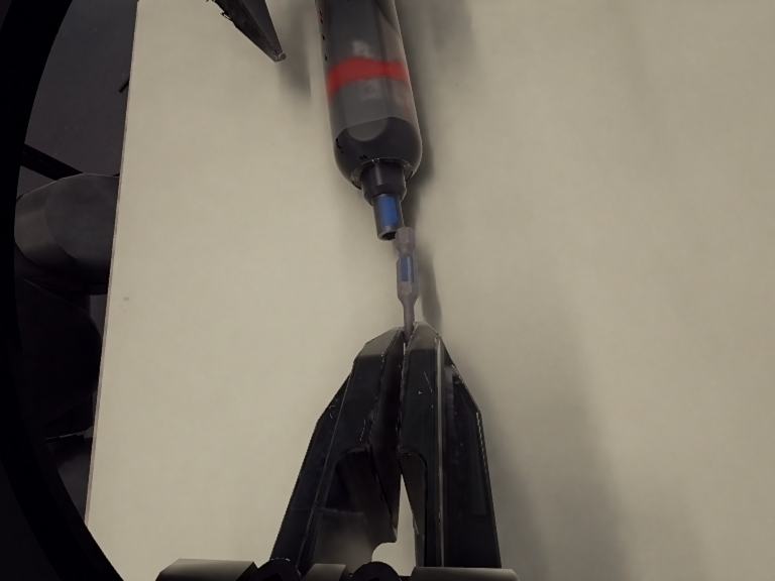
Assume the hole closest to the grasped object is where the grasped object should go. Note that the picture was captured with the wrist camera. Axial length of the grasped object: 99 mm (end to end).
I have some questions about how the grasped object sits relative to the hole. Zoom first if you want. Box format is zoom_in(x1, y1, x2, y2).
zoom_in(350, 200, 460, 310)
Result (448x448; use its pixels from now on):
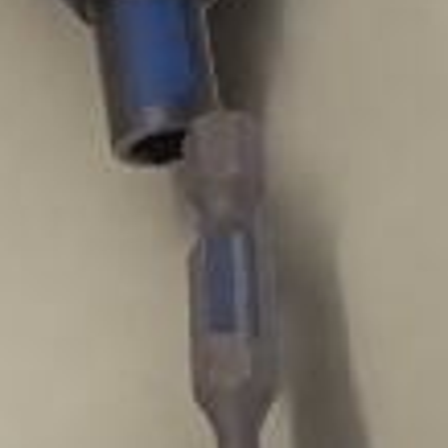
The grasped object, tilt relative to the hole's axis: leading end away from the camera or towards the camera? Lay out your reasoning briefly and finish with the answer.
If it were straight, the grasped object would be seen about 69° from end-on
It's seen about 57° from end-on
Its back end leans 69 - 57 = 12° towards the camera, so its leading end points away from the camera
Answer: away
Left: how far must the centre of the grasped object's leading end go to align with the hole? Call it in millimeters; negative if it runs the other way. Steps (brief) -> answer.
Leading end at (222, 126), hole at (168, 147)
Gap along the axis ≈ 0.8 mm
Pushed straight in, it lands at (221, 117)
Its miss has a component of 56.3 px right
Scale that way ≈ 11.29 px/mm
Offset = 56.3 / 11.29 = 5.0 mm
Answer: 5.0
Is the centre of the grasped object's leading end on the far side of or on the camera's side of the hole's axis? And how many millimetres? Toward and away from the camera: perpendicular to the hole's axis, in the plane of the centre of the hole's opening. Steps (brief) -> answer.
Leading end at (222, 126), hole at (168, 147)
Gap along the axis ≈ 0.8 mm
Pushed straight in, it lands at (221, 117)
Its miss has a component of 20.5 px towards the camera
Scale that way ≈ 4.15 px/mm
Offset = 20.5 / 4.15 = 4.9 mm
Answer: camera's side, 4.9 mm
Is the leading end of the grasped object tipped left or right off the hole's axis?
right
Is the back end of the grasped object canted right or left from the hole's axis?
left
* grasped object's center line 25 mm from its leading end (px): (235, 390)
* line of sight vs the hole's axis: 69°
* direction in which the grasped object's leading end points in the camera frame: [-0.02, -0.91, 0.41]
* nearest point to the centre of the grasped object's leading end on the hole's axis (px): (170, 155)
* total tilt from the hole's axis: 13°
